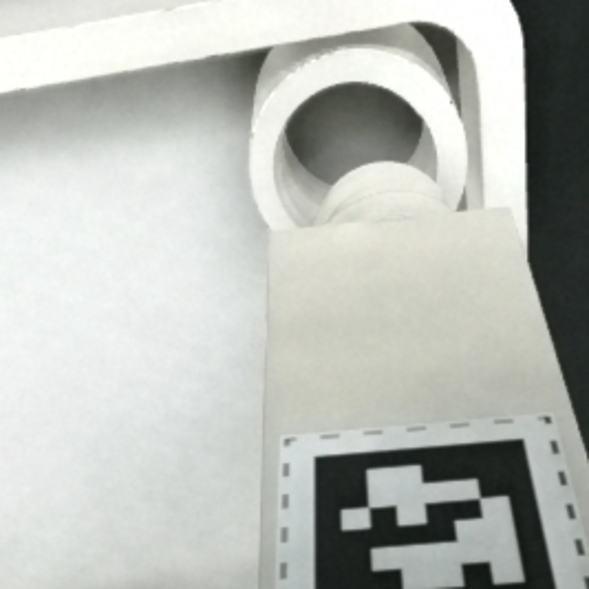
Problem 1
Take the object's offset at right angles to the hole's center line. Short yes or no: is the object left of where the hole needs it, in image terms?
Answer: No

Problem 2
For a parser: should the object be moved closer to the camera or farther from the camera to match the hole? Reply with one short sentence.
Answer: It should be moved closer to the camera.

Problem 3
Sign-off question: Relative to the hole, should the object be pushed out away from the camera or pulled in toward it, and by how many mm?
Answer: In toward the camera, 7.5 mm

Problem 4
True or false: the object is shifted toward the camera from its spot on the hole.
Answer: False

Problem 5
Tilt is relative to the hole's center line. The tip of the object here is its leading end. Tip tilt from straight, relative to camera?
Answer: 5.6° toward the camera.

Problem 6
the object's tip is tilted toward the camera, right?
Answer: yes
